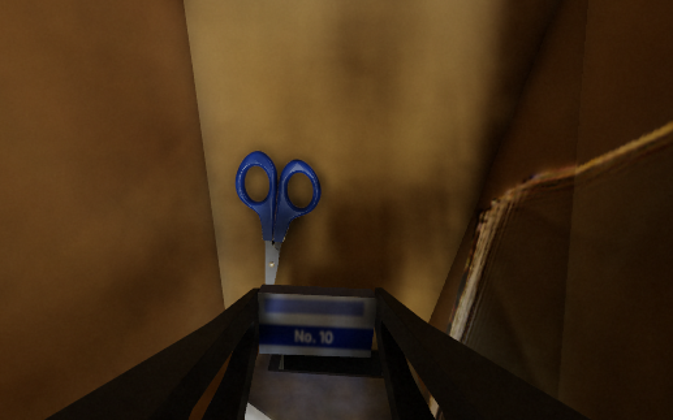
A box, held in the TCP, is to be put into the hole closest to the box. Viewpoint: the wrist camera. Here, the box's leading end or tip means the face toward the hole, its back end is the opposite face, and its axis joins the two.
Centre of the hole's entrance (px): (334, 360)
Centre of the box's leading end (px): (314, 348)
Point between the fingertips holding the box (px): (317, 298)
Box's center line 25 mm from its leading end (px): (317, 295)
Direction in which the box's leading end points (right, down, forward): [-0.05, 0.99, 0.11]
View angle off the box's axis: 60°
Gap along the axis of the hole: 8.5 mm
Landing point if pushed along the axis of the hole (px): (314, 362)
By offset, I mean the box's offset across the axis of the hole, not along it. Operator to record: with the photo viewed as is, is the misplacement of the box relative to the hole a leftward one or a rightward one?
Leftward
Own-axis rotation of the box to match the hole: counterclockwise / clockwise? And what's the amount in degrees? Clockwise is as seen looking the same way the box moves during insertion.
Clockwise, 2°
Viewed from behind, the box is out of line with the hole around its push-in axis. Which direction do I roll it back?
Clockwise
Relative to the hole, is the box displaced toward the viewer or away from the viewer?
Toward the viewer
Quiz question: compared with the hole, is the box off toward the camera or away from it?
Toward it
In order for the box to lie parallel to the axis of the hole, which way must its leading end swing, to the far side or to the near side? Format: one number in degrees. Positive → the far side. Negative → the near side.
14
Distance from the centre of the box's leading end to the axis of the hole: 9.8 mm
